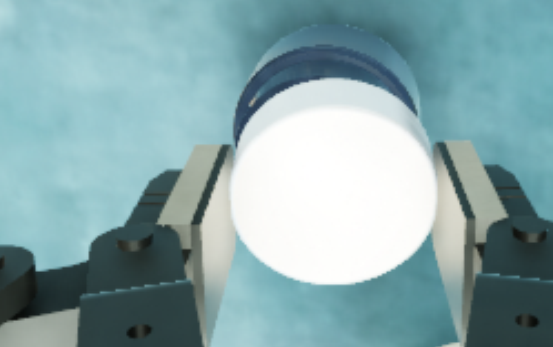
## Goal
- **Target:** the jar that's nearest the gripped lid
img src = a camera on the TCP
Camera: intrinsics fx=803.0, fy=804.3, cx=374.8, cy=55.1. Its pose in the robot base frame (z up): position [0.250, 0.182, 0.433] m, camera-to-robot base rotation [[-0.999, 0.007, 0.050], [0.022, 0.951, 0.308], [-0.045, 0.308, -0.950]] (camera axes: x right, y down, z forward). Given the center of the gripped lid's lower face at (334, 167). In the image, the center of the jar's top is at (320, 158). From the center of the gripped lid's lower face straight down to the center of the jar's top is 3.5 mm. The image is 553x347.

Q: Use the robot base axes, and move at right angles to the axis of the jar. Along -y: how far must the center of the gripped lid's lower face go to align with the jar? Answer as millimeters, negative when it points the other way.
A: 0.4

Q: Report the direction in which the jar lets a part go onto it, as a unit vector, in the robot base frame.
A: [0.00, 0.00, -1.00]

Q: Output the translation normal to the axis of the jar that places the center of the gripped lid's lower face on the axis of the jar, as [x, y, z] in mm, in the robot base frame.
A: [3.2, -0.4, 0.0]

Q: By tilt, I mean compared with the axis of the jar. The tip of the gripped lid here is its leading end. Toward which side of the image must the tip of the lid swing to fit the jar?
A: Right

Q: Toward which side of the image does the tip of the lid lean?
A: Left
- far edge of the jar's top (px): (303, 233)
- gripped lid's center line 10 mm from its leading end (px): (334, 195)
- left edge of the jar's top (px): (234, 138)
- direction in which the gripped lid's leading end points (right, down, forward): [-0.05, -0.39, 0.92]
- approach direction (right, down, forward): [0.05, -0.31, 0.95]
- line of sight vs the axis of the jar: 26°
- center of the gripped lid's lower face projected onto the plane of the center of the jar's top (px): (336, 160)
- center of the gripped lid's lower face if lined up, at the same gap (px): (318, 165)
